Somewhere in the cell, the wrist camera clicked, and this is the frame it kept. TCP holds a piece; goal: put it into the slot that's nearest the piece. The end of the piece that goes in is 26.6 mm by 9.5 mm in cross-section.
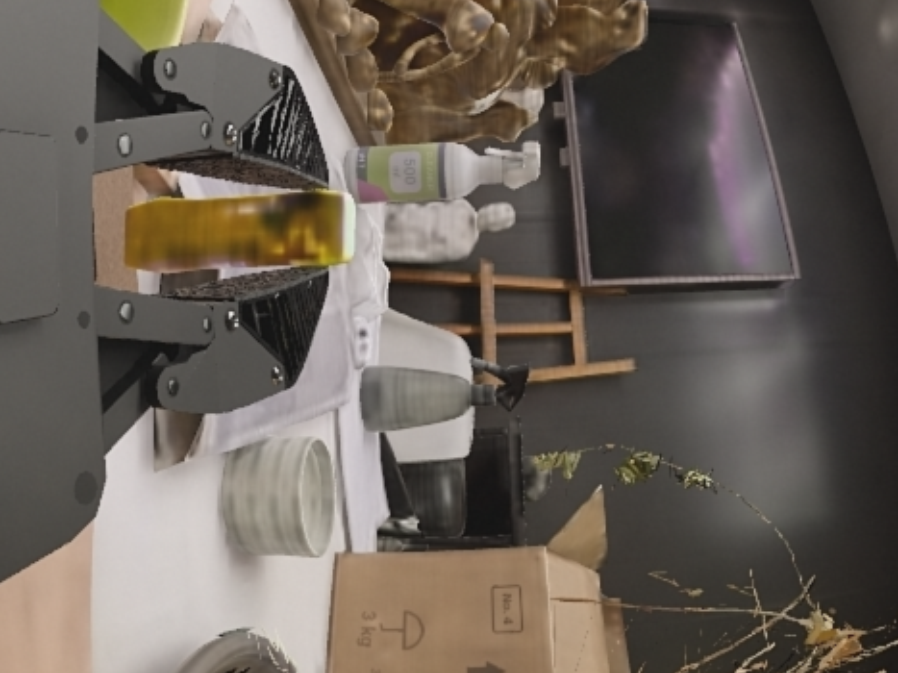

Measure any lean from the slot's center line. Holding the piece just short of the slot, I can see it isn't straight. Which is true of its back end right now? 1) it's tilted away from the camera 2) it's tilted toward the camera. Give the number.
2

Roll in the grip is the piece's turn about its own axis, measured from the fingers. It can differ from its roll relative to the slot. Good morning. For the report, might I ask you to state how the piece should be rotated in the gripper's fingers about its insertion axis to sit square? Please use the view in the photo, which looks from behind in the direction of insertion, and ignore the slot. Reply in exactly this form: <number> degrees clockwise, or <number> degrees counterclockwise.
5 degrees counterclockwise

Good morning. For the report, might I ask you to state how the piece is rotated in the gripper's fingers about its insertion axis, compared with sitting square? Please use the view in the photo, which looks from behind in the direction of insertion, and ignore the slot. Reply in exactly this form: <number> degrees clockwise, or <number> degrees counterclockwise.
5 degrees clockwise

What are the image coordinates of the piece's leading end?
(130, 237)

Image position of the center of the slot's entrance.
(84, 243)

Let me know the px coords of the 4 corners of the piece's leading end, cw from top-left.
(123, 206), (139, 208), (137, 268), (121, 267)

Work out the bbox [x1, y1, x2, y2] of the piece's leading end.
[121, 206, 139, 268]

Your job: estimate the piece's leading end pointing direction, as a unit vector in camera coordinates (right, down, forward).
[-0.99, 0.00, 0.14]

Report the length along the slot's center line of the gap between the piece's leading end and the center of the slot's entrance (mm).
21.3

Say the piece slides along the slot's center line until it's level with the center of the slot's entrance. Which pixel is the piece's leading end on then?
(86, 241)

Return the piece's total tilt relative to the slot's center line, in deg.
11
